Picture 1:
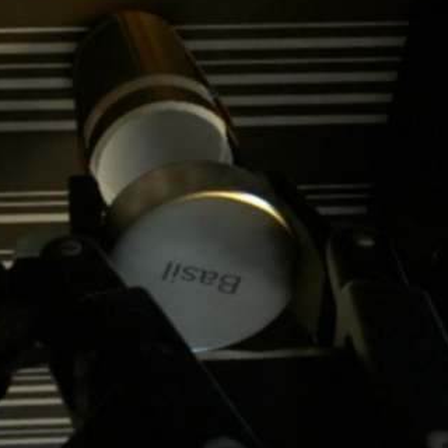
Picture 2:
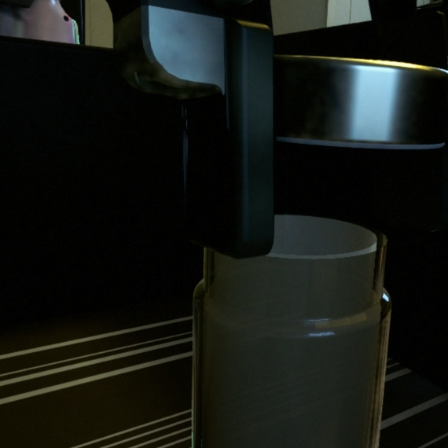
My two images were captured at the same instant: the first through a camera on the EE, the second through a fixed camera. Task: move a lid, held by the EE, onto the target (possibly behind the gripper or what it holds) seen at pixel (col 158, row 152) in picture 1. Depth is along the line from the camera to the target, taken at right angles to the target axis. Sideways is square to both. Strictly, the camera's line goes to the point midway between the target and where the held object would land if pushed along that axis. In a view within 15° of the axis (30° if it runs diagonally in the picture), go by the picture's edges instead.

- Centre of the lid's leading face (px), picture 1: [189, 241]
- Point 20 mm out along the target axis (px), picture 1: [170, 187]
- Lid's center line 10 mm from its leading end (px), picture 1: [198, 267]
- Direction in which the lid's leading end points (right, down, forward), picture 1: [-0.03, -0.46, 0.89]
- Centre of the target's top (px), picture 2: [294, 284]
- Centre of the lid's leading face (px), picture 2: [333, 136]
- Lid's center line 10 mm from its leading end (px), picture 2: [336, 85]
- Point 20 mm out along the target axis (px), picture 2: [298, 196]
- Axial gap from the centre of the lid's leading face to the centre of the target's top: 33.4 mm
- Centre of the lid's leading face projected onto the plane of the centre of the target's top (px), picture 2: [323, 292]
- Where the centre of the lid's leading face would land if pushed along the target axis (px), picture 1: [166, 175]
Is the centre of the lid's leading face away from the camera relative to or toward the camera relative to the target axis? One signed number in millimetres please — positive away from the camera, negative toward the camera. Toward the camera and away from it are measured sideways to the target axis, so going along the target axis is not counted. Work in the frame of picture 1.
7.8
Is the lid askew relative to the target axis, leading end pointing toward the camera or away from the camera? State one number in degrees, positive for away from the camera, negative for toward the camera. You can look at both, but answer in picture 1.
-1
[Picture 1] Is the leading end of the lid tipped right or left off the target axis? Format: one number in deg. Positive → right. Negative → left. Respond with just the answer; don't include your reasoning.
1
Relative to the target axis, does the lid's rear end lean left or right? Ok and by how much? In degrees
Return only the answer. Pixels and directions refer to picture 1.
Left, 1°
